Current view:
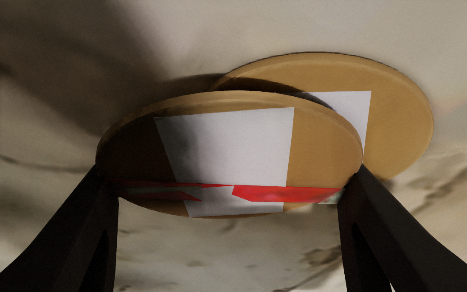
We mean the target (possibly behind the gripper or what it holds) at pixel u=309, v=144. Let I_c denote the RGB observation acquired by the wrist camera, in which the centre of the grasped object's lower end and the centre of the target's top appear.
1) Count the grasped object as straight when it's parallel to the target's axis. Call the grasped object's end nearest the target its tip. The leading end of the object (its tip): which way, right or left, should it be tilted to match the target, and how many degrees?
Right, 5°
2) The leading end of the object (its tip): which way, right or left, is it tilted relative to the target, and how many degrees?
Left, 5°
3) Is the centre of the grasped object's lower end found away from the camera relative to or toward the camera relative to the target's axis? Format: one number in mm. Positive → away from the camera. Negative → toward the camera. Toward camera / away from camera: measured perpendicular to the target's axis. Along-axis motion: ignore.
-4.1
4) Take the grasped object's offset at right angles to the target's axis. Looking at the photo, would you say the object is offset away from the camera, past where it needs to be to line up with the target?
No
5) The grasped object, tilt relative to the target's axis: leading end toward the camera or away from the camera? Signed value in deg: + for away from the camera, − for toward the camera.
-4
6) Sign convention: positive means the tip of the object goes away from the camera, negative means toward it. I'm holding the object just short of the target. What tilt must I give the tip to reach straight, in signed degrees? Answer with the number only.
4
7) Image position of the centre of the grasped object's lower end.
[232, 165]
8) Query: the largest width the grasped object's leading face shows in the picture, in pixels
265 px
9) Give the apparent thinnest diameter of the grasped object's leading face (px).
121 px
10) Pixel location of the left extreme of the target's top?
[187, 142]
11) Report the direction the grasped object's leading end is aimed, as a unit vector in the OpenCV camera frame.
[-0.07, -0.90, 0.43]
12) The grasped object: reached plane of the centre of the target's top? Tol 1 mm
No
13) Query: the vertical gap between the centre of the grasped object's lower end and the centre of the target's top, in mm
8.4 mm
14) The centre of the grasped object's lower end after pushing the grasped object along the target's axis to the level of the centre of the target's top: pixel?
[234, 132]
